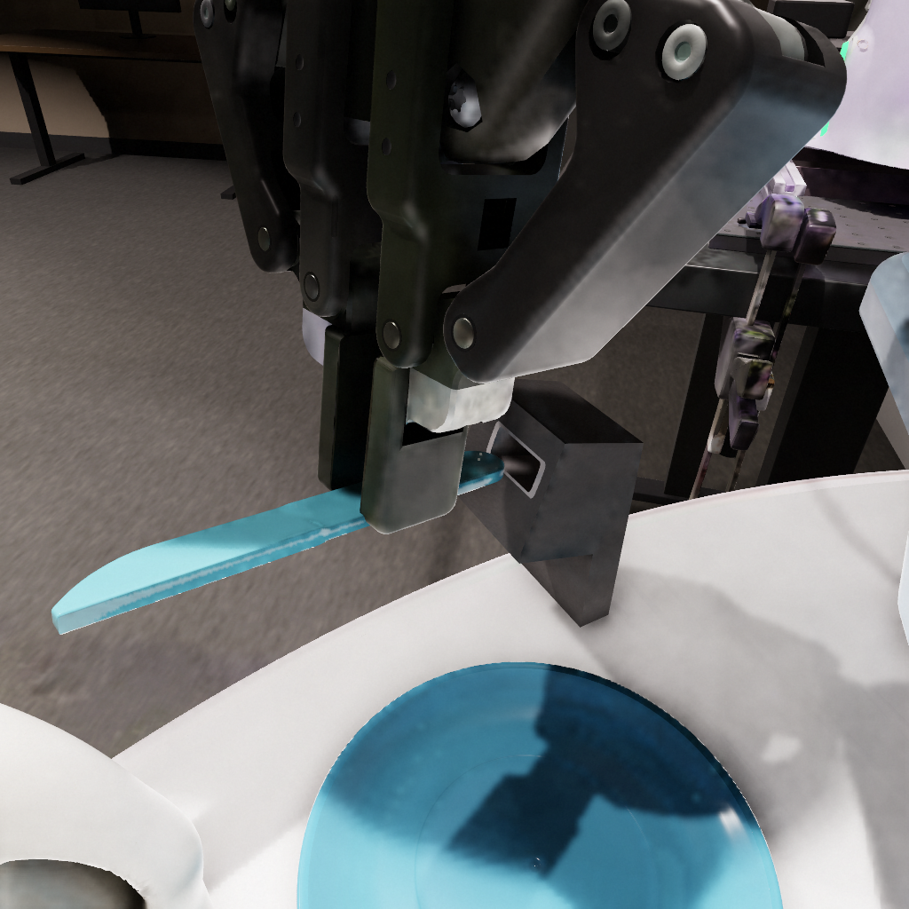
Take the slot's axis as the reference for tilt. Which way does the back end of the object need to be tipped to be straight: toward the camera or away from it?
The back end needs to be tipped away from the camera.
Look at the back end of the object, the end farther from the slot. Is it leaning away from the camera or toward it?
Toward it
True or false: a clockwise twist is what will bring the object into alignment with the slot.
True
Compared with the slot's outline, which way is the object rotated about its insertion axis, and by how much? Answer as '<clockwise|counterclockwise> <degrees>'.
counterclockwise 7
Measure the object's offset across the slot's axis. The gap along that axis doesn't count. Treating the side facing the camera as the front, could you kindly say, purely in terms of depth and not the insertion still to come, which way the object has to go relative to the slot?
Toward the front
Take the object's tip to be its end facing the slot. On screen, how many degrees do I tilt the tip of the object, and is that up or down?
12°, down
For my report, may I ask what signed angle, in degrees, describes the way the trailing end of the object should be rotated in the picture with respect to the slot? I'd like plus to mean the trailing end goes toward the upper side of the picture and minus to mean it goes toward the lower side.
+12°
